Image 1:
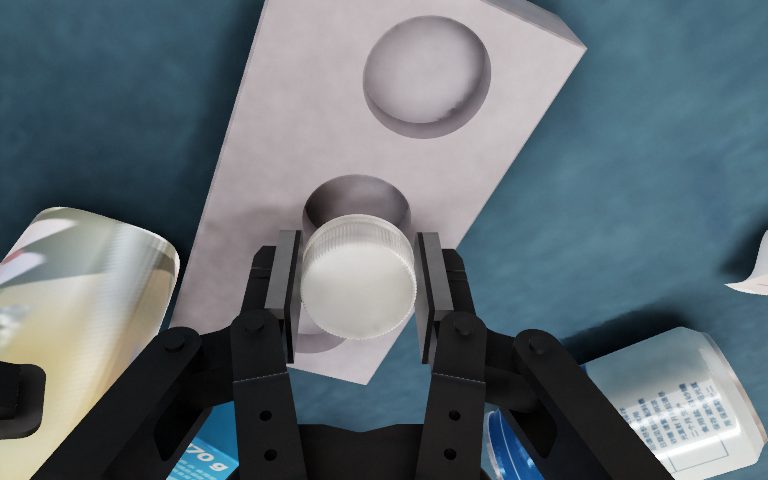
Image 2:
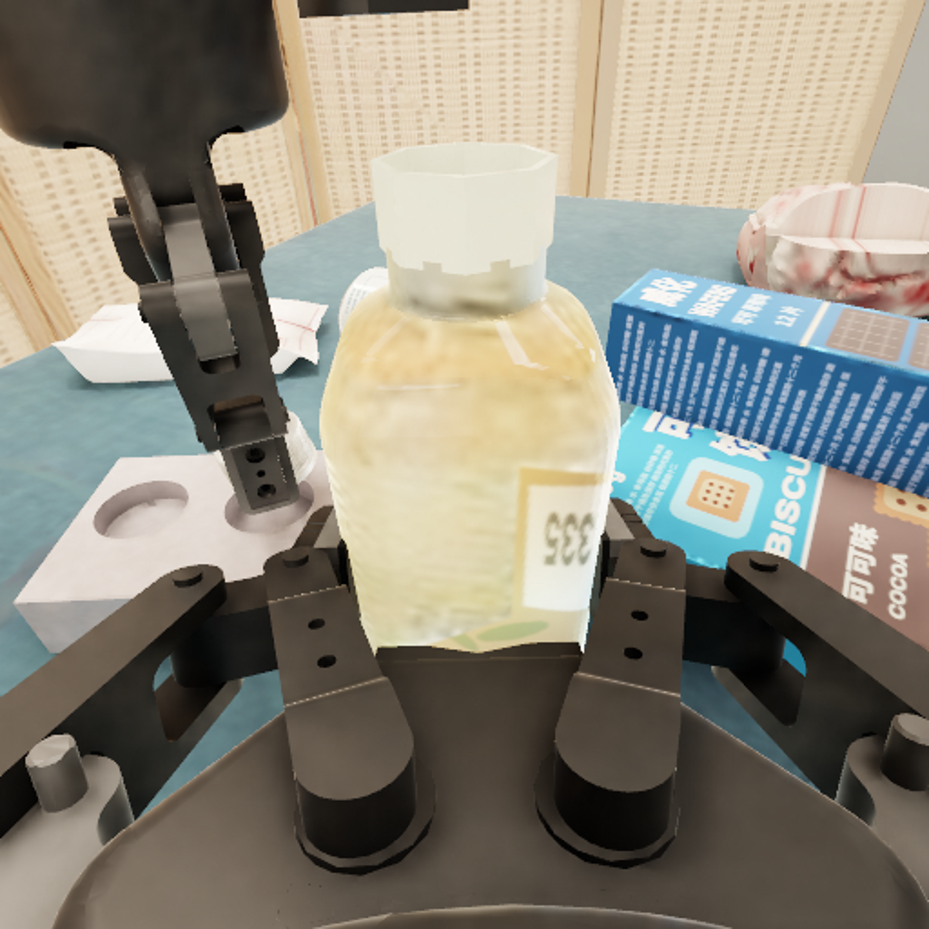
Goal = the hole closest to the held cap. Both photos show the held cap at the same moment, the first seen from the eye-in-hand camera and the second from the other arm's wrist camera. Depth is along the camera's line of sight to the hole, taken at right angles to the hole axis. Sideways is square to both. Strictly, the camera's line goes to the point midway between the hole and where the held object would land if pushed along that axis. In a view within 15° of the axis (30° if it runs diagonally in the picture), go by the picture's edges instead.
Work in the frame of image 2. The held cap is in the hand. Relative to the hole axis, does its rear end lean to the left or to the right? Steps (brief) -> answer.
Leading end at (274, 468)
10 mm back along its center line: (264, 450)
If it were straight, that would be at (269, 448)
The difference has a component of 5.0 px to the left
At about 2.6 px/mm, that's 5.0 / 2.6 = 1.9 mm
Its rear end leans asin(1.9 / 10) = 11° that way, so its leading end points to the right
Final answer: Left

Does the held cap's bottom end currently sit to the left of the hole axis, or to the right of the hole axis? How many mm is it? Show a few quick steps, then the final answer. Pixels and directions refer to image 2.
Leading end at (274, 468), hole at (269, 502)
Gap along the axis ≈ 16.5 mm
Pushed straight in, it lands at (283, 498)
Its miss has a component of 14.0 px to the right
Scale that way ≈ 2.45 px/mm
Offset = 14.0 / 2.45 = 5.7 mm
Final answer: Right, 5.7 mm

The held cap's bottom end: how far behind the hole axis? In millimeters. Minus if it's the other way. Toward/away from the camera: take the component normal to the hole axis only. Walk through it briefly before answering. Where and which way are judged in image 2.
Image 2: leading end at (274, 468), hole at (269, 502)
Image 1: leading end at (358, 264), hole at (357, 220)
Let g be the gap along the axis, d the offset away from image 2's camera, and s the offset to the right in image 2
s ≈ 5.7 mm
In image 2 it looks 13.2 mm out along the axis: 0.79 g + 0.61 d - 0.01 s = 13.2
In image 1 it looks 0.3 mm across the axis (right is positive): 1.0 d = 0.3
Solving: g = 16.5 mm, d = 0.3 mm
Final answer: 0.3
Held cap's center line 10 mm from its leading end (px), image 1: (358, 280)
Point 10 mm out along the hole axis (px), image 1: (357, 238)
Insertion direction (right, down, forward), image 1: [-0.04, -0.62, 0.78]
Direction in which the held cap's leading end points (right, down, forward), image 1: [-0.05, -0.46, 0.89]
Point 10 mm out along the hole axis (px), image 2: (264, 484)
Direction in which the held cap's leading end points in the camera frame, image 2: [0.21, 0.73, 0.65]
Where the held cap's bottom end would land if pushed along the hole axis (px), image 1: (358, 233)
